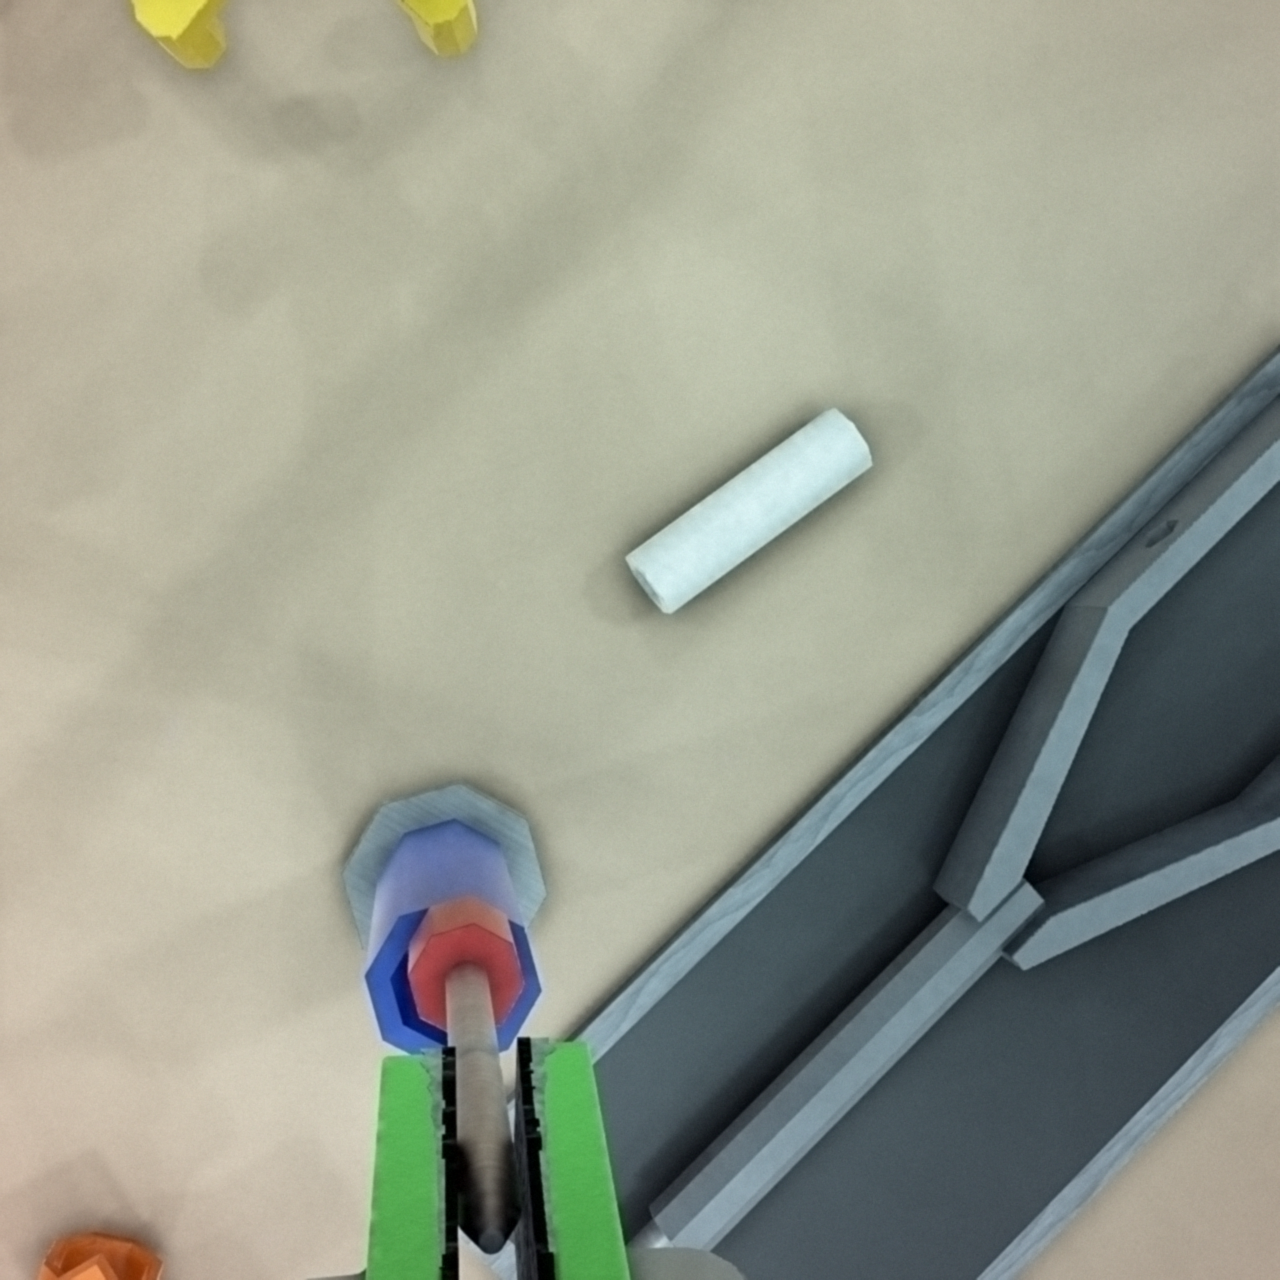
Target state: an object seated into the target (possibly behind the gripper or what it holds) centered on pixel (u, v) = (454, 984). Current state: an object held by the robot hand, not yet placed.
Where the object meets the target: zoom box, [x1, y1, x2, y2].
[210, 770, 600, 1160]
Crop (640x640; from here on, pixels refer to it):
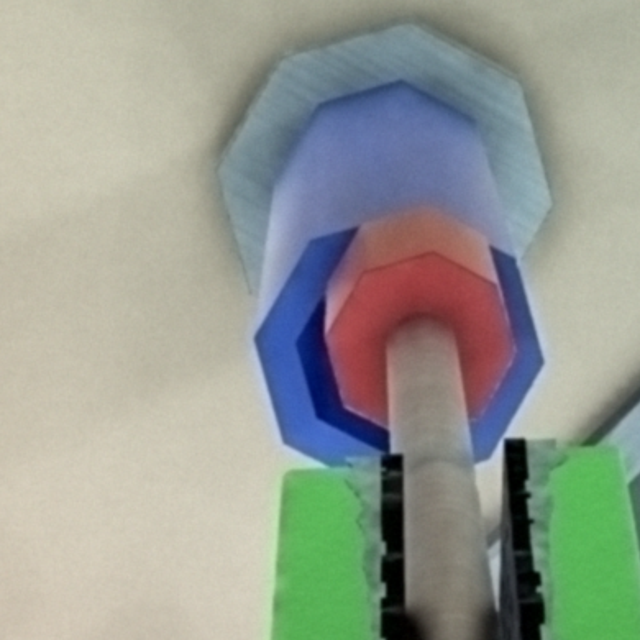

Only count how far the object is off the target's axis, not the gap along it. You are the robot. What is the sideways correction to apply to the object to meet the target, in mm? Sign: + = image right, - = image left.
-2.3 mm

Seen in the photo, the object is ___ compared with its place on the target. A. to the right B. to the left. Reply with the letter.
A

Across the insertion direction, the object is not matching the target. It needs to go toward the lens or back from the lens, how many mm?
Back from the lens, 6.7 mm.

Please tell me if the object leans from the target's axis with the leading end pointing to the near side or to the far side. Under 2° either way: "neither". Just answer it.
neither

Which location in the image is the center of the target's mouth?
[400, 351]

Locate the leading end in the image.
[415, 290]

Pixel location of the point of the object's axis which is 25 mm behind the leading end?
[422, 357]

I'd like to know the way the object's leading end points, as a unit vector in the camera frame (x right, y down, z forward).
[-0.16, -0.04, 0.99]

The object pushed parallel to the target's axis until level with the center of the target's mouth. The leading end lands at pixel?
[415, 290]
